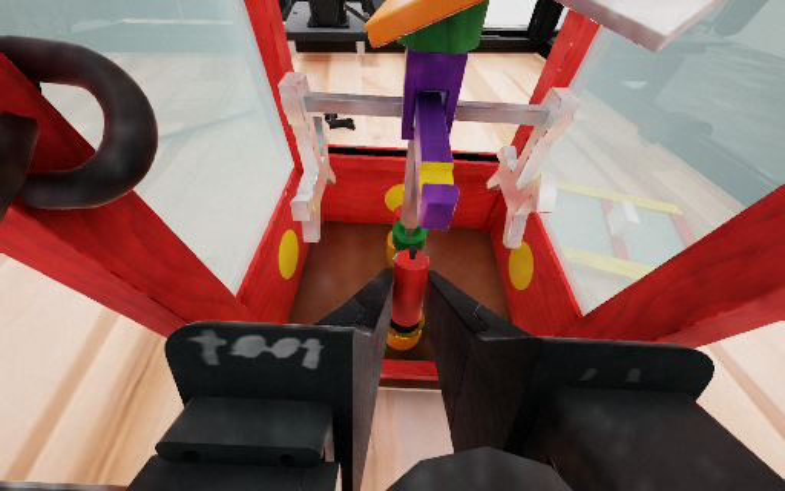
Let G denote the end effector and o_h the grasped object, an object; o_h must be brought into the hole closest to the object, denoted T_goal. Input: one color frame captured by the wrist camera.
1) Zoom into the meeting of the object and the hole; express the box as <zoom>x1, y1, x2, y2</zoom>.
<zoom>320, 210, 480, 370</zoom>
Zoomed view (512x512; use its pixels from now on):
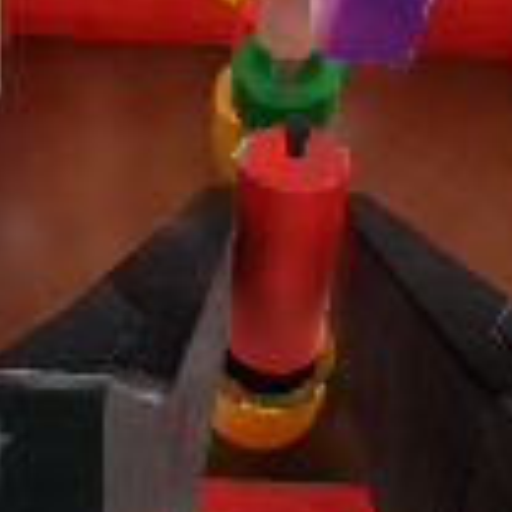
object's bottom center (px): [272, 337]
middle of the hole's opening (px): [267, 342]
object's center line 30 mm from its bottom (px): [292, 166]
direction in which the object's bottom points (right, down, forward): [-0.06, 0.85, 0.53]
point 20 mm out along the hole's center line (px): [278, 280]
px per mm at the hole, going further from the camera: 6.4
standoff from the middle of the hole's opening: 4.2 mm
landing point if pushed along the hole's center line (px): [270, 348]
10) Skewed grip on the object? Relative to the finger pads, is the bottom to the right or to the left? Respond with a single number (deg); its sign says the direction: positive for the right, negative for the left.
0
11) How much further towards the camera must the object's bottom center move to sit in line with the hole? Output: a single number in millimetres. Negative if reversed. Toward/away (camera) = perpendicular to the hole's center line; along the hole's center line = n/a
-0.8
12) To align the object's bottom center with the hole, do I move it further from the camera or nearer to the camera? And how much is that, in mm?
further, 0.8 mm
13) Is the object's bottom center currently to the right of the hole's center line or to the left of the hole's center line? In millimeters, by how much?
right, 0.6 mm
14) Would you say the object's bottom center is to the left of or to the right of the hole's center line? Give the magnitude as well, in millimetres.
right, 0.6 mm
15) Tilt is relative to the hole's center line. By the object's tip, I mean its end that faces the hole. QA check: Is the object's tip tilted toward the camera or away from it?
The tip is tilted 20° toward the camera.
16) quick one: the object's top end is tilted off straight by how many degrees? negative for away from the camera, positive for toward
-20°
